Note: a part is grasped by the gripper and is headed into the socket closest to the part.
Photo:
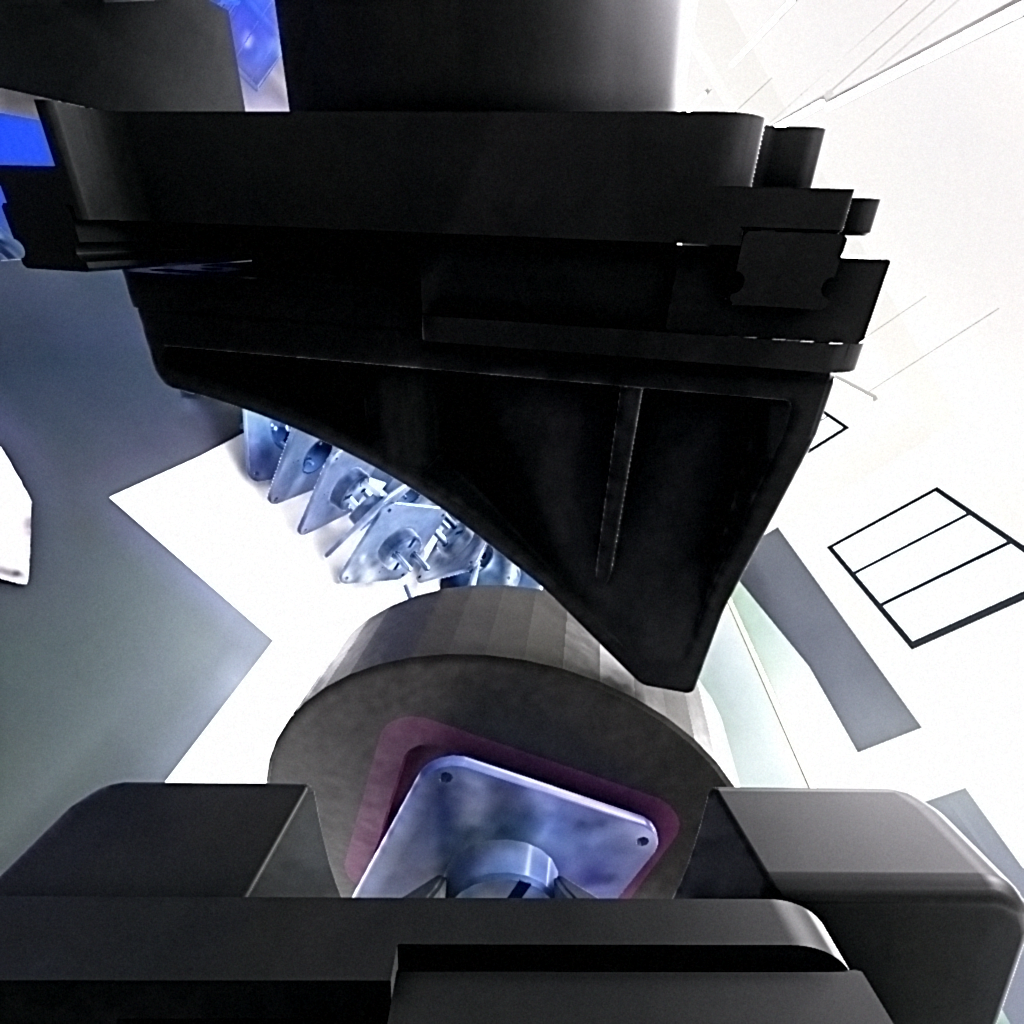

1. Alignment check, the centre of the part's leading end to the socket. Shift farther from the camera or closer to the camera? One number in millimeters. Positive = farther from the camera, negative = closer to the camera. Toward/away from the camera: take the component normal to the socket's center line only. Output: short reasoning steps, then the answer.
Leading end at (501, 868), socket at (496, 850)
Gap along the axis ≈ 9.8 mm
Pushed straight in, it lands at (506, 832)
Its miss has a component of 19.4 px closer to the camera
Scale that way ≈ 2.21 px/mm
Offset = 19.4 / 2.21 = 8.8 mm
Answer: 8.8
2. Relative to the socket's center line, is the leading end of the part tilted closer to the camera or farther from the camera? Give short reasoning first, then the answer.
If it were straight, the part would be seen about 59° from end-on
It's seen about 55° from end-on
Its back end leans 59 - 55 = 4° closer to the camera, so its leading end points farther from the camera
Answer: farther
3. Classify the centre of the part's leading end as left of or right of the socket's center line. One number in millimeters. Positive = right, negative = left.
2.1
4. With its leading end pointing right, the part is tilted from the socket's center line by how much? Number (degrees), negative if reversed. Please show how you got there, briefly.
Leading end at (501, 868)
10 mm back along its center line: (501, 907)
If it were straight, that would be at (494, 908)
The difference has a component of 6.4 px right
At about 4.02 px/mm, that's 6.4 / 4.02 = 1.6 mm
Its back end leans asin(1.6 / 10) = 9° that way, so its leading end points left
Answer: -9
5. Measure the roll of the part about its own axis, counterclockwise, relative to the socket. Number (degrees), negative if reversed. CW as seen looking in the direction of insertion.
-8
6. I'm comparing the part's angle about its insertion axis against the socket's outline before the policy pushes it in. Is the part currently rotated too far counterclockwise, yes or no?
No.
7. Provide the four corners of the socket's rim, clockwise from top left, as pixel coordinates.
(410, 735), (653, 818), (566, 945), (366, 876)
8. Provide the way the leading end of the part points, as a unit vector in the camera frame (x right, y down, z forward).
[-0.03, -0.36, 0.93]
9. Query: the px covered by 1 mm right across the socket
3.4
